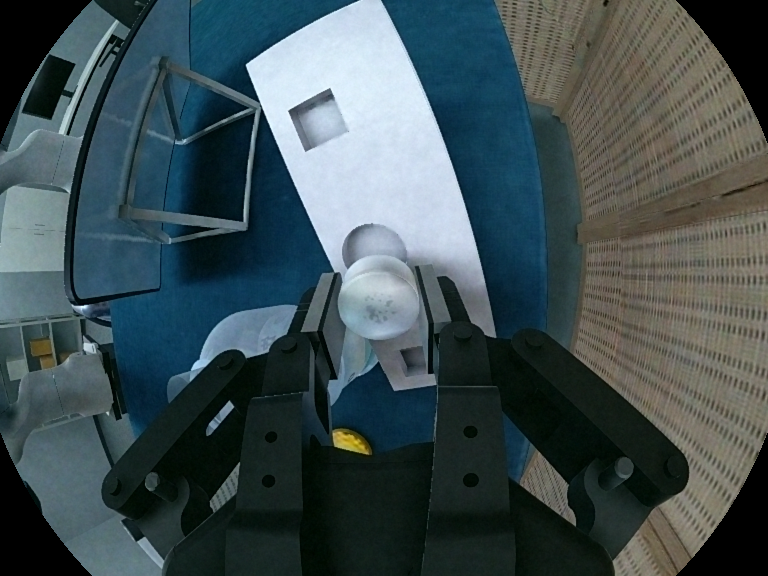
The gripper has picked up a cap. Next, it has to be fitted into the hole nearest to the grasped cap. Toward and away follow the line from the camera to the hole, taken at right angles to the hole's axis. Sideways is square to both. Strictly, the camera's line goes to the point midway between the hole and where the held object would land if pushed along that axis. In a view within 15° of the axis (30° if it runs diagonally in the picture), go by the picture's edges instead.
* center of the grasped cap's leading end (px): (379, 288)
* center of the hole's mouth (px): (373, 255)
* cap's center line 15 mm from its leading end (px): (378, 308)
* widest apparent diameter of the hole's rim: 67 px
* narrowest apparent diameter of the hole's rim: 60 px
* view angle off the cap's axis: 28.8 deg
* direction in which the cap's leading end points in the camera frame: [0.01, -0.48, 0.88]
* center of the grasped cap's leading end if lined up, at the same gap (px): (360, 279)
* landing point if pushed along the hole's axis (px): (389, 263)
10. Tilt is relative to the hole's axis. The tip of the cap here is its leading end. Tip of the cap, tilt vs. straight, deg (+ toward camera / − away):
-4.0°
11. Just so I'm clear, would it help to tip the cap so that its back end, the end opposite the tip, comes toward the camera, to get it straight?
No
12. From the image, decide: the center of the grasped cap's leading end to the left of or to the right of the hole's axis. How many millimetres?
right, 8.4 mm
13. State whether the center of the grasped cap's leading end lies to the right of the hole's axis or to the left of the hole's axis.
right
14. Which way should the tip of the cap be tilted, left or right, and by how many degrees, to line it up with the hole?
Right, 8.8 degrees
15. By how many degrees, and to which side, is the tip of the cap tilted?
8.8° to the left
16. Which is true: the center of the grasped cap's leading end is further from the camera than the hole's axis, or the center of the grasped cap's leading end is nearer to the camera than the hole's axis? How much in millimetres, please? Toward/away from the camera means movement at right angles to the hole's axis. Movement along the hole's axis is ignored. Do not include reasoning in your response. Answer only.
further, 0.3 mm
